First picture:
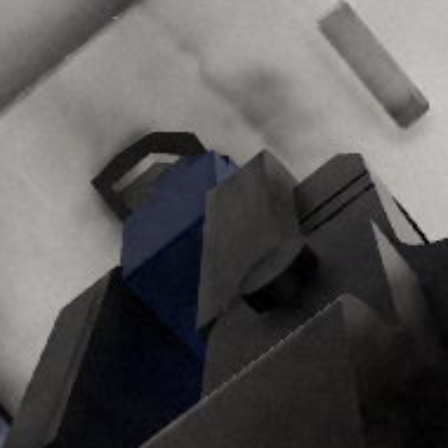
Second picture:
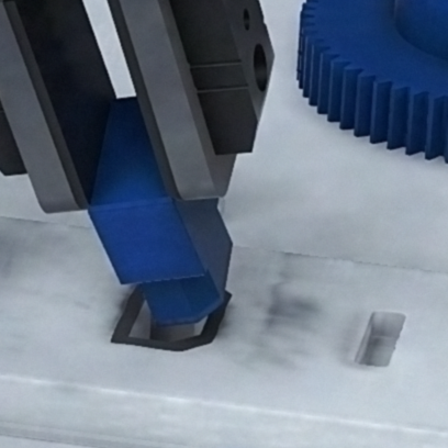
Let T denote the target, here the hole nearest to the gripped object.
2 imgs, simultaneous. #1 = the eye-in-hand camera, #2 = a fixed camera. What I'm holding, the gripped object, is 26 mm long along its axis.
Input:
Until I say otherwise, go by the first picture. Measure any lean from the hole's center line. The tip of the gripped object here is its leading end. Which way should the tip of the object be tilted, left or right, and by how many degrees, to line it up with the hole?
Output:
Right, 2 degrees
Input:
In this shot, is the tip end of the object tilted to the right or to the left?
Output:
It's tilted to the left.
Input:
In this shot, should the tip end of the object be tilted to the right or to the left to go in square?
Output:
It should be tilted to the right.
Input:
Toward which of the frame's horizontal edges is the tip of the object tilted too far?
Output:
Toward the top edge
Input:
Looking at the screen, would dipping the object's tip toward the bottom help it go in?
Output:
Yes
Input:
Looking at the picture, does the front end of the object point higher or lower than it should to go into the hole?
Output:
higher
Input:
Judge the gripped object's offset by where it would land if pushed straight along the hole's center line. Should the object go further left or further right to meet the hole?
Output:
left
